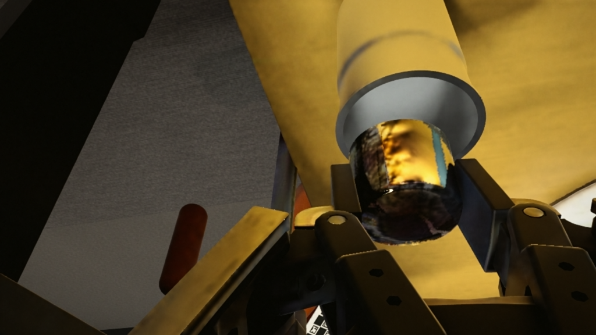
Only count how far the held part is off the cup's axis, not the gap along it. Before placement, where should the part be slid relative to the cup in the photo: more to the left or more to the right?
It should be slid more to the right.
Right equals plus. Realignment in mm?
5 mm
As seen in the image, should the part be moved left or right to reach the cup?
Right
